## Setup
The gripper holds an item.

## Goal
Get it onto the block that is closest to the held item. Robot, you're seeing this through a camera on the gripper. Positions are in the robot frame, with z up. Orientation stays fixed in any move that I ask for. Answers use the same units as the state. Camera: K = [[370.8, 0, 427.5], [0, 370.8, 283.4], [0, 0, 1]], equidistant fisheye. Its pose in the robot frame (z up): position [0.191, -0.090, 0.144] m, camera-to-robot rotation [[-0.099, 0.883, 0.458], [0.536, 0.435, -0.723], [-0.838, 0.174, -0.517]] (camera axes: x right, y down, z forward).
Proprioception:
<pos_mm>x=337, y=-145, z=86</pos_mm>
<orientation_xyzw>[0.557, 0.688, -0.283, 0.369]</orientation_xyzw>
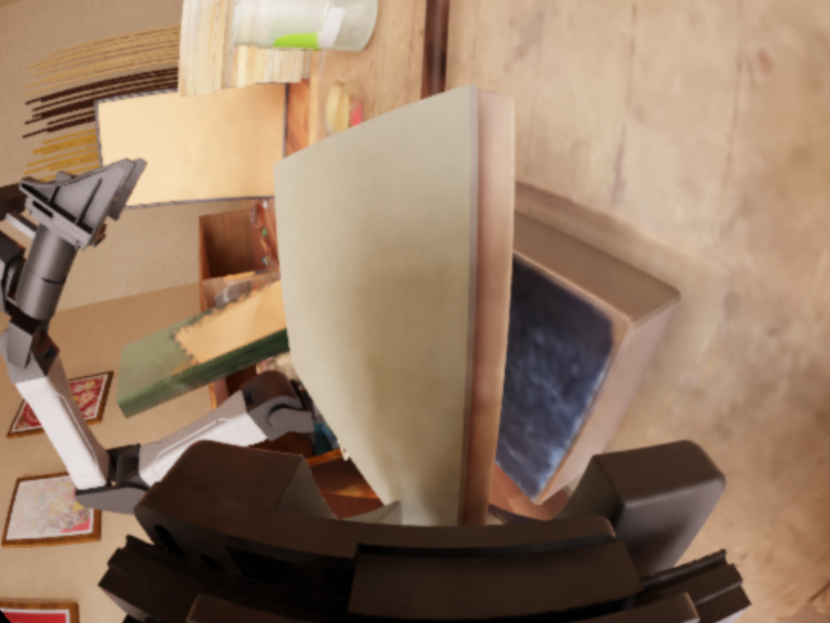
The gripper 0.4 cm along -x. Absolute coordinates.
x=333, y=-145, z=86
